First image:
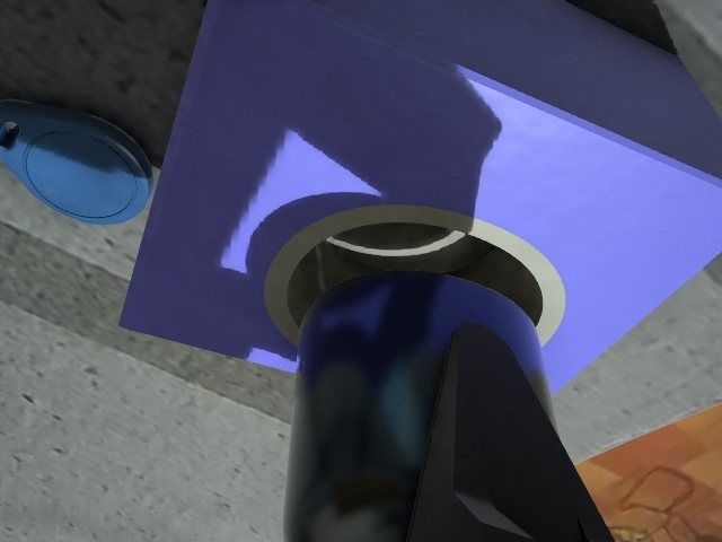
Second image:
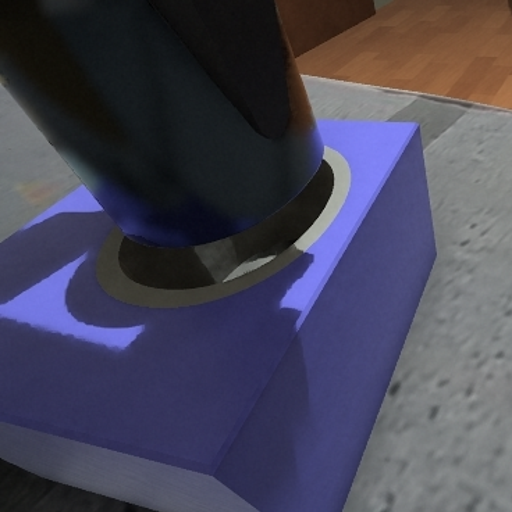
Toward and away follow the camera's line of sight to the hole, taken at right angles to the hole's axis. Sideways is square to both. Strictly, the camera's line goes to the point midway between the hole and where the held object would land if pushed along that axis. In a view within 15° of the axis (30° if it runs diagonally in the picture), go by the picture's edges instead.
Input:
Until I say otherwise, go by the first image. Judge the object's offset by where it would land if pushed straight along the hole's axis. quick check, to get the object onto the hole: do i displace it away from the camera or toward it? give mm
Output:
toward the camera, 1.7 mm
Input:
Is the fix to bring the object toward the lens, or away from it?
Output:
Toward the lens, 1.7 mm.
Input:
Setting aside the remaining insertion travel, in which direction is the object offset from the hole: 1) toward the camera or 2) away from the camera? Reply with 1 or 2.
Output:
2
